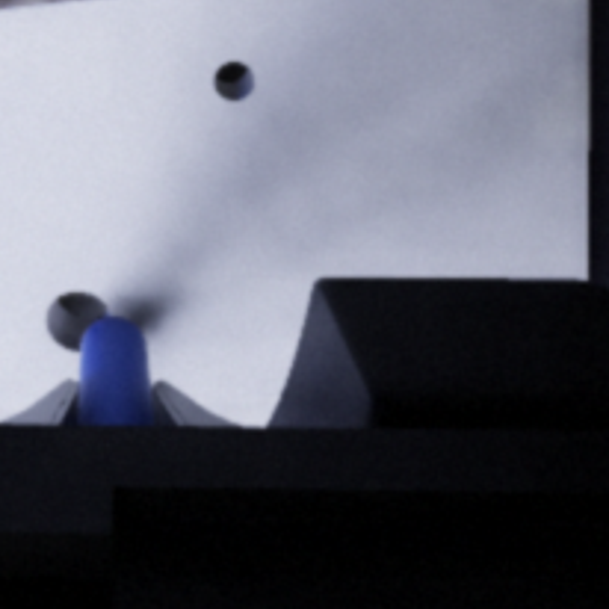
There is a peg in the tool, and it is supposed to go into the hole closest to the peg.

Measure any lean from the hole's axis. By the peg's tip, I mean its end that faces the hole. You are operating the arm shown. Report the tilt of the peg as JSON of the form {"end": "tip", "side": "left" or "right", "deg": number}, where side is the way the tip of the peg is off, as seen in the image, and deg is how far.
{"end": "tip", "side": "left", "deg": 3}

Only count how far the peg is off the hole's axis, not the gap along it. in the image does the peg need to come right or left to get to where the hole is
left

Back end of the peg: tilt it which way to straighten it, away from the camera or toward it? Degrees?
Away from the camera, 10°
